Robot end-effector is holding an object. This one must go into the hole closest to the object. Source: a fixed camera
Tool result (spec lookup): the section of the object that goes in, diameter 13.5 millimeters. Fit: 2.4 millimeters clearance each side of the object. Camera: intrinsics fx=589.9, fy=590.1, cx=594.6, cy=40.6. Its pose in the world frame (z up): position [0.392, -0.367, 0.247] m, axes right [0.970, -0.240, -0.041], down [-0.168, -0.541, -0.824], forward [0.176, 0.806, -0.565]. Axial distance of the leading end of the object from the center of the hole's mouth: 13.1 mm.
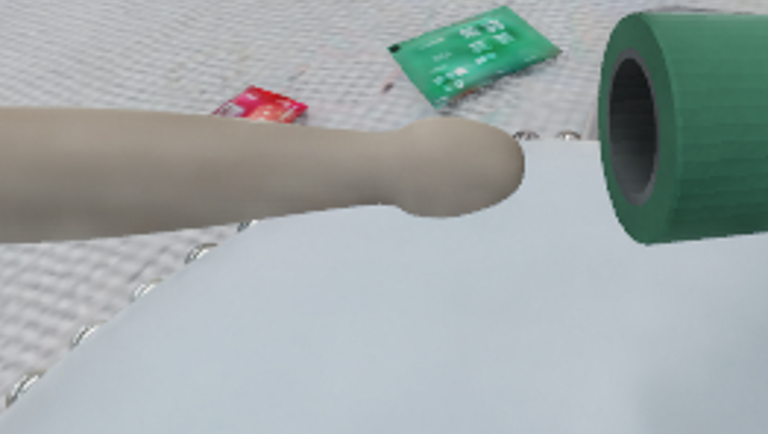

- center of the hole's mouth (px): [630, 126]
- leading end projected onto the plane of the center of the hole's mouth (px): [613, 159]

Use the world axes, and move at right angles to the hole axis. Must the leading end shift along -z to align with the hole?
no

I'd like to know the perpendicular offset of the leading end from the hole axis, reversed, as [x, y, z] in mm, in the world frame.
[1.7, -2.8, 8.6]

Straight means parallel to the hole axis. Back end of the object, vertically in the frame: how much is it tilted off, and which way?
2.5°, up

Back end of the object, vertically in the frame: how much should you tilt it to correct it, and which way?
2.5°, down
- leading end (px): [524, 165]

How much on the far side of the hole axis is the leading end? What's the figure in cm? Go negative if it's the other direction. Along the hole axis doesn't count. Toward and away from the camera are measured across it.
0.80

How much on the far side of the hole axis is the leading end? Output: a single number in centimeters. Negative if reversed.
0.80

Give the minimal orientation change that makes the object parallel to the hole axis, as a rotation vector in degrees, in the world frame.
[1, 0, 3]
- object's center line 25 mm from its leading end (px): [331, 168]
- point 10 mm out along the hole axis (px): [557, 129]

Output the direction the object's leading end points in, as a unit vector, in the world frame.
[0.98, -0.05, -0.21]
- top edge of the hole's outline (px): [625, 58]
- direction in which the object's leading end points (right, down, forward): [0.97, 0.03, 0.24]

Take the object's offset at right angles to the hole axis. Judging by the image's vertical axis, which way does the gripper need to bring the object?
Up

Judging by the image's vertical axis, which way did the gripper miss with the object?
Down

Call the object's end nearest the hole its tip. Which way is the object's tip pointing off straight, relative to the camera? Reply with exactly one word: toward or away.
toward

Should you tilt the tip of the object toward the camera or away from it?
away

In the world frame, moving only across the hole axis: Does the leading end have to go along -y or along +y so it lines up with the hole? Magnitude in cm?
0.28 cm -y
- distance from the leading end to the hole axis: 0.92 cm
